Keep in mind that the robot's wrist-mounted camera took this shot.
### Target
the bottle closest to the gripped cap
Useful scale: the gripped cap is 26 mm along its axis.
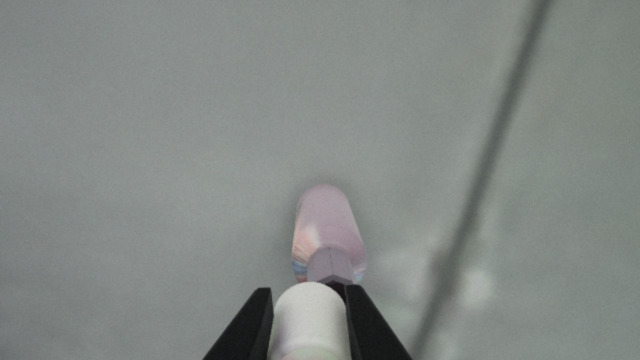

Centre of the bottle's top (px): (333, 300)
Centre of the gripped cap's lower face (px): (310, 313)
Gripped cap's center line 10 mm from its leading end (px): (310, 335)
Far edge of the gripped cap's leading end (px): (312, 346)
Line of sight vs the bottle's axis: 22.7°
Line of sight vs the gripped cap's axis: 27.3°
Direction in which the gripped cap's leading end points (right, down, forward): [-0.01, -0.22, 0.98]
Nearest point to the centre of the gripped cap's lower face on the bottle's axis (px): (334, 306)
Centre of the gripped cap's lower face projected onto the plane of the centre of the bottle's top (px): (310, 306)
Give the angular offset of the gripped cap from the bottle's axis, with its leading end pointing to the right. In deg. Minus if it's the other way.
0.6
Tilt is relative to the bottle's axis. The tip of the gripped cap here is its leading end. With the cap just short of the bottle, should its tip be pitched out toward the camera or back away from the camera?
Back away from the camera
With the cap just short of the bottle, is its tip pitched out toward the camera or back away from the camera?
Out toward the camera
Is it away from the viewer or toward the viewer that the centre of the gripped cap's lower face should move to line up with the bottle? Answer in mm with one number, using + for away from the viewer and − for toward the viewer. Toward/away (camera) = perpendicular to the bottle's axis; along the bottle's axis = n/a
-1.2
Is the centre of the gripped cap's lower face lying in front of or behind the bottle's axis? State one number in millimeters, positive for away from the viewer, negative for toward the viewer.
1.2
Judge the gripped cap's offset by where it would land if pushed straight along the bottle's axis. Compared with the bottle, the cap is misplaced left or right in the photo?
Left
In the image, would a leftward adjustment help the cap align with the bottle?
No
